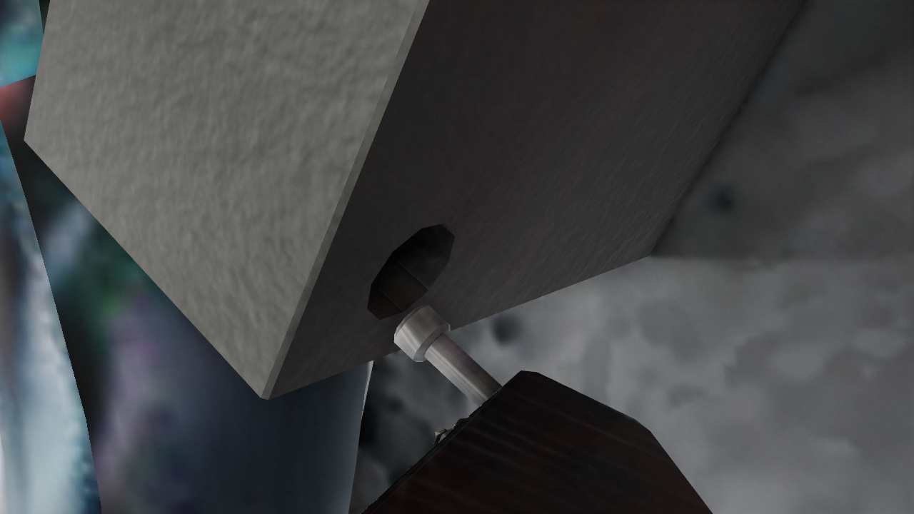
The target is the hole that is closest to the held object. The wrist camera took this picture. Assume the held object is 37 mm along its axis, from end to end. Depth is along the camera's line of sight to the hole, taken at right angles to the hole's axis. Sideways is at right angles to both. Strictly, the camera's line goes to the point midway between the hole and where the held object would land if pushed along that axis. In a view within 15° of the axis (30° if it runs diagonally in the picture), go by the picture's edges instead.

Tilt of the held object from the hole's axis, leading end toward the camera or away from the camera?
Toward
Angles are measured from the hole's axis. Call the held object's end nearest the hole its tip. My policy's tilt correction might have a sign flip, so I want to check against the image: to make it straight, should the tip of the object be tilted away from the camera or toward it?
The tip should be tilted away from the camera.
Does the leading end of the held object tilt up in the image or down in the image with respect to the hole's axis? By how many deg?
0°
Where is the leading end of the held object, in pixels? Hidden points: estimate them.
(409, 321)
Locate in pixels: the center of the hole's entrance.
(411, 272)
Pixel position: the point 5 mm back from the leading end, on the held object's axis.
(453, 362)
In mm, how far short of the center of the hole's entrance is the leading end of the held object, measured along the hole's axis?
3 mm
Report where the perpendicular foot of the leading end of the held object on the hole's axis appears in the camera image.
(435, 293)
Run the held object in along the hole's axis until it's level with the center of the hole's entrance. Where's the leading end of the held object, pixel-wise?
(385, 299)
